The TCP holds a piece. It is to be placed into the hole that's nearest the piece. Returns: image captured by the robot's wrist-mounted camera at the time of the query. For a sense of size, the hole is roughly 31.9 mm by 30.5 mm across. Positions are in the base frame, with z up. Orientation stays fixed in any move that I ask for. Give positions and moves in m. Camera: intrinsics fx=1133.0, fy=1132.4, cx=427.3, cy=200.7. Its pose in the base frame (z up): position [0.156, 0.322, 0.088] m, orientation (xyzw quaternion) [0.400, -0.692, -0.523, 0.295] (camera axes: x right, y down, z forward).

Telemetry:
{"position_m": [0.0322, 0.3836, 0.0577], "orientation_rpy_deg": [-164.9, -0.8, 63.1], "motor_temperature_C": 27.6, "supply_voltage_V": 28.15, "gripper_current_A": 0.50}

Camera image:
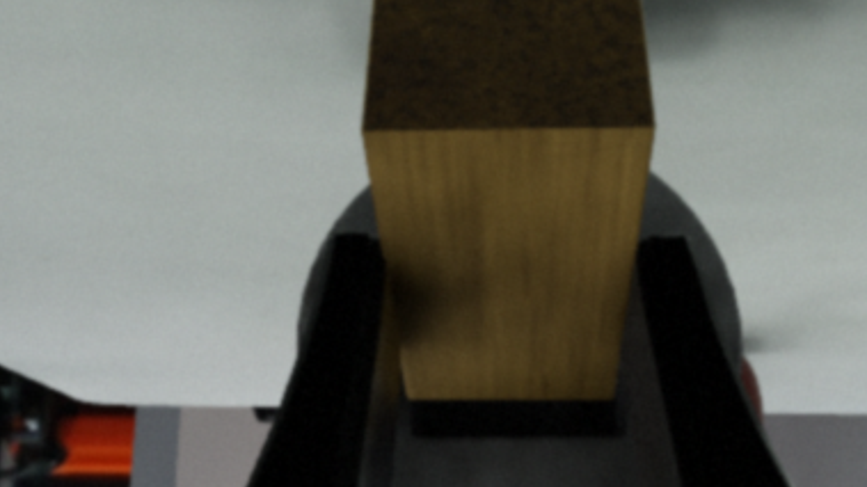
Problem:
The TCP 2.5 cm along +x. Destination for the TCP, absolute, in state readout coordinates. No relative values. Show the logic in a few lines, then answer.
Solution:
Now at [0.0322, 0.3836, 0.0577]
Move by [0.0250, 0.0000, 0.0000]
x: 0.0322 + 0.0250 = 0.0572
y: 0.3836 + 0.0000 = 0.3836
z: 0.0577 + 0.0000 = 0.0577
Answer: [0.0572, 0.3836, 0.0577]
